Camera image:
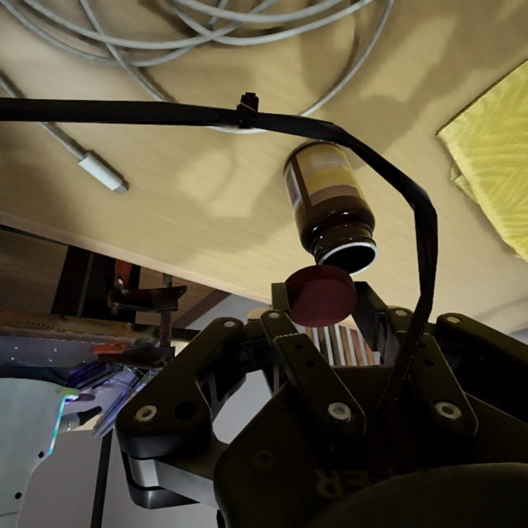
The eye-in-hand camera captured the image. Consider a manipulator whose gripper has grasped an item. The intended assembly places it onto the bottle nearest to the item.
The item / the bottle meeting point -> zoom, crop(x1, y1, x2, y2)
crop(170, 180, 400, 410)
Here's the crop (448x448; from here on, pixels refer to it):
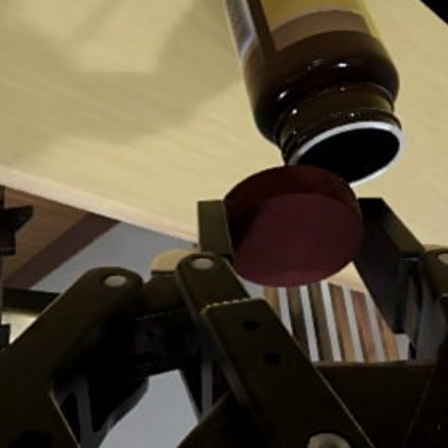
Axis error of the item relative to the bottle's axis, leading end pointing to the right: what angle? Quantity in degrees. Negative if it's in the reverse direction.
2
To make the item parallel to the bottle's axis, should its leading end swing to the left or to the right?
left
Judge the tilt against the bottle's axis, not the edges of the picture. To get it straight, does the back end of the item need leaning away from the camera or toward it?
Away from the camera
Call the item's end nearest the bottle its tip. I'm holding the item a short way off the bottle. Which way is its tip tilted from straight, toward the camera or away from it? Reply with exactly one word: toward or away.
away
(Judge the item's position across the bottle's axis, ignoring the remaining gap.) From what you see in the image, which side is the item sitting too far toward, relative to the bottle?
The left
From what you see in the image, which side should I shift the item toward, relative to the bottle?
The right
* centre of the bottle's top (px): (346, 160)
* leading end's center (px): (286, 217)
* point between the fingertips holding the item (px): (285, 228)
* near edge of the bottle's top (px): (339, 128)
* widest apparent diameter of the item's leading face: 142 px
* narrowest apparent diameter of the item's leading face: 96 px
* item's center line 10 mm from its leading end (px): (291, 243)
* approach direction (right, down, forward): [-0.14, -0.82, 0.55]
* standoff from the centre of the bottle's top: 13 mm
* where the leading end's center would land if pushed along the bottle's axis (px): (276, 179)
